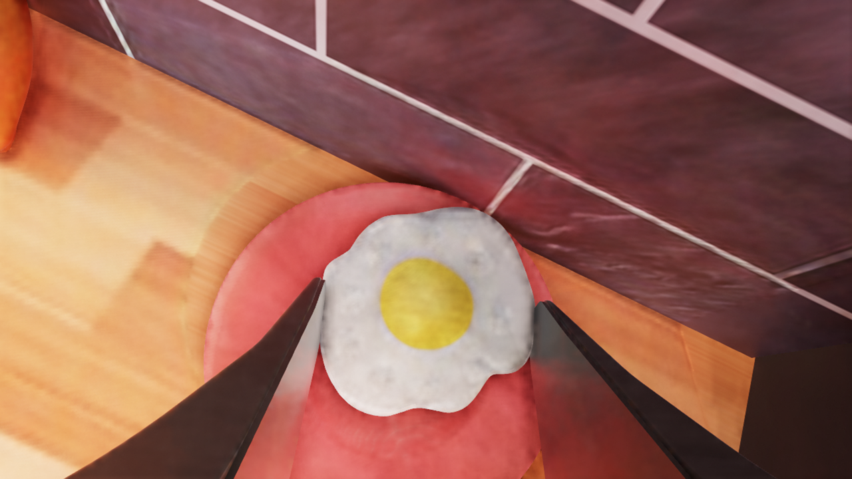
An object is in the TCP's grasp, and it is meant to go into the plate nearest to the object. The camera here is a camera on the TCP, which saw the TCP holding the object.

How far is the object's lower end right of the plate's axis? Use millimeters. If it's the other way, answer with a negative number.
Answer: 5.9

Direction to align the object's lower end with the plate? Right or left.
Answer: left

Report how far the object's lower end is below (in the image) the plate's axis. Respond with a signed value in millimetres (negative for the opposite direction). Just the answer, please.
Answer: -9.1

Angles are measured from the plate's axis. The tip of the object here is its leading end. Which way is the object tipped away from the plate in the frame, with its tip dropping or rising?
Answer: rising

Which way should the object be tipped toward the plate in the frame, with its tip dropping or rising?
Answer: dropping

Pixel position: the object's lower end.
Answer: [425, 307]

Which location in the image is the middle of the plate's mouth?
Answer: [398, 345]

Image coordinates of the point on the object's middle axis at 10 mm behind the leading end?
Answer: [430, 301]

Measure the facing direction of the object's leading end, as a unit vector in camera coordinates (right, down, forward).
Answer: [-0.11, 0.26, 0.96]

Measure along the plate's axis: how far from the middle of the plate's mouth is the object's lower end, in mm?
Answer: Unclear from nearly end-on: about 2 to 18 mm. A side view would help.

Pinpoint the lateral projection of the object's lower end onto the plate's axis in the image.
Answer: [402, 341]

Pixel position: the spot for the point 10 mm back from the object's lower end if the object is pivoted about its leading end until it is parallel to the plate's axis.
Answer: [432, 299]

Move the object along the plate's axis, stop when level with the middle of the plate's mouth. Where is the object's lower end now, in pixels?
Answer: [420, 312]
